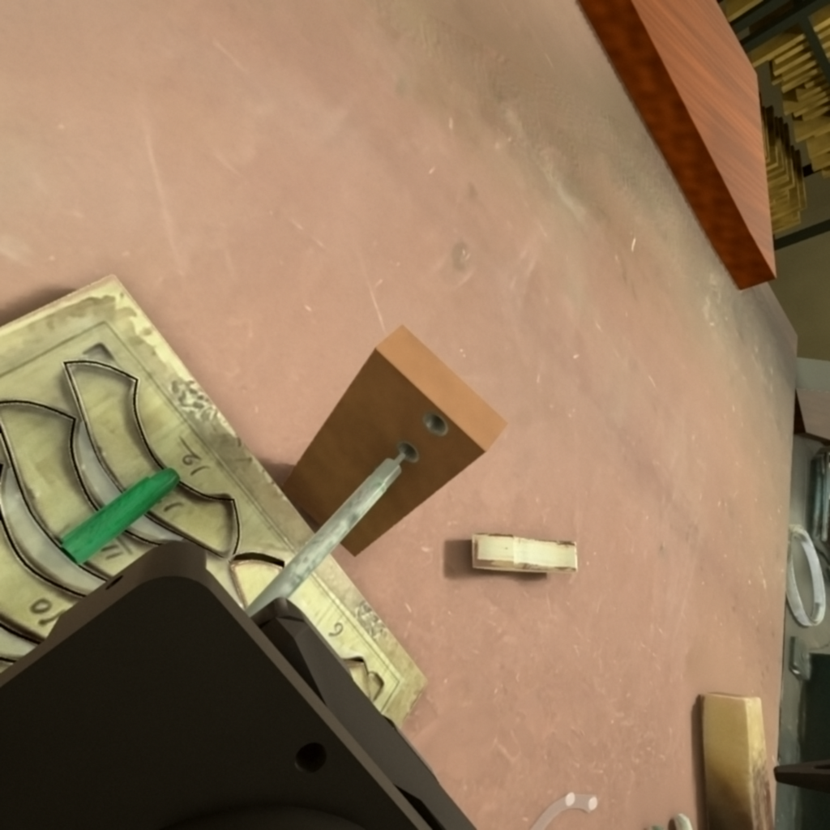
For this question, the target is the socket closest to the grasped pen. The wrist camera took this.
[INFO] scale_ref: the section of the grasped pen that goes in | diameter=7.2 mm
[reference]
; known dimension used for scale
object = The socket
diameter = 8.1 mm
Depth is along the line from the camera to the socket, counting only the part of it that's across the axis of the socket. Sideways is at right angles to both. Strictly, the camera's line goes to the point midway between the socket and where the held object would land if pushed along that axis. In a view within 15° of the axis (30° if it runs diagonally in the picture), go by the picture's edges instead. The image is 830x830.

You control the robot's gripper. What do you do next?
It's lined up and straight, so push it straight in.

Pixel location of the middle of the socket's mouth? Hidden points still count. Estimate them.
[407, 451]

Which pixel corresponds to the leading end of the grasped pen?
[404, 454]

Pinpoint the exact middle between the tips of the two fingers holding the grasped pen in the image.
[217, 644]

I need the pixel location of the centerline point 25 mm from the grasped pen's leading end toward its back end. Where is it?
[363, 499]

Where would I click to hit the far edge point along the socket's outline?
[403, 456]

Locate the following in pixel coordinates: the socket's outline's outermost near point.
[412, 446]

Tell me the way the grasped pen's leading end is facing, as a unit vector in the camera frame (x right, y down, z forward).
[0.55, -0.57, 0.61]

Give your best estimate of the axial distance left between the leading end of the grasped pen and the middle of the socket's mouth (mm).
2

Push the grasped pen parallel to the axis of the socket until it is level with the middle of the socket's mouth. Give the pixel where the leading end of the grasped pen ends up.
[406, 451]

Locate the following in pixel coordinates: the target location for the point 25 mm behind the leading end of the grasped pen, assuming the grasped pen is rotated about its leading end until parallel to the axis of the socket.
[364, 498]

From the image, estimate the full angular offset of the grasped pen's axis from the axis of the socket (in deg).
2
